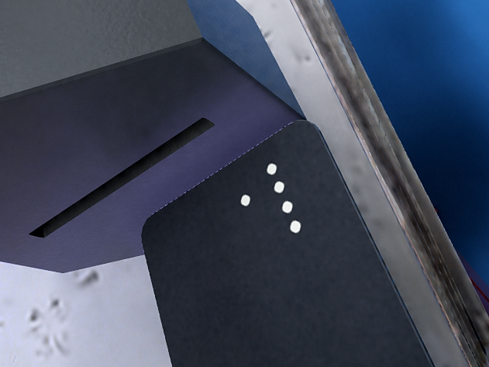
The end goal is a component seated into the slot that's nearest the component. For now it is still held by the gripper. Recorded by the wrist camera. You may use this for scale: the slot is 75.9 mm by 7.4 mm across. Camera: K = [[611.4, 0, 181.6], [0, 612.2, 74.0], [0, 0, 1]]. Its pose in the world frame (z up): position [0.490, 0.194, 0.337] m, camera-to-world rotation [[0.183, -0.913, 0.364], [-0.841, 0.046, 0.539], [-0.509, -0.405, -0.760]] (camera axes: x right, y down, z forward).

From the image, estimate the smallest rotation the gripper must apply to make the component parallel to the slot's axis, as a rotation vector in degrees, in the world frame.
[0, 0, 2]

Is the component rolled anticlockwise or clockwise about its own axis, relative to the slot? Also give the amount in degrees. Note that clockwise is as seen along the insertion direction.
6 deg anticlockwise

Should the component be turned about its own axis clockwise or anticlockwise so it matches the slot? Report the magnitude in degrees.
6 deg clockwise

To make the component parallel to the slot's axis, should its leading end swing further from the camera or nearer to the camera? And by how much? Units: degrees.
1 deg further

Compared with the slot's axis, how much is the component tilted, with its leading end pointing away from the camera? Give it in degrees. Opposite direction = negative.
-1

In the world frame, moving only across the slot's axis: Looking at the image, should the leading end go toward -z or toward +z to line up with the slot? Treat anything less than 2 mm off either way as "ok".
+z

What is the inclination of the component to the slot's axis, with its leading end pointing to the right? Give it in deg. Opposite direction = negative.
2

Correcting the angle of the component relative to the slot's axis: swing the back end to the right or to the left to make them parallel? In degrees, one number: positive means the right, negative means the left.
2

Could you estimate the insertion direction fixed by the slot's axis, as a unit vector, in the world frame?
[0.85, 0.53, 0.00]

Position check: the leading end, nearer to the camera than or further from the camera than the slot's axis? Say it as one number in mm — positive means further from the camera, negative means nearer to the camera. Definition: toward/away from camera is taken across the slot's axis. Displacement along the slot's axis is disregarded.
-7.1

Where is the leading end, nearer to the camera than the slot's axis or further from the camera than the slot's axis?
nearer

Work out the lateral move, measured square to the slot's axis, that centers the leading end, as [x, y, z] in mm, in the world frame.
[-16.7, 26.5, 6.5]

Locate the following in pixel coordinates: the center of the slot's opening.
(117, 181)

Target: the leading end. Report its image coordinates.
(217, 171)

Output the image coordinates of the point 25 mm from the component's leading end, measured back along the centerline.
(244, 247)

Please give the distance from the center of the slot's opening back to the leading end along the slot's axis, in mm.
11.9

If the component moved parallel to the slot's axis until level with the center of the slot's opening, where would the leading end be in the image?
(205, 140)

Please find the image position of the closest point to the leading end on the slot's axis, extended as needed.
(126, 214)
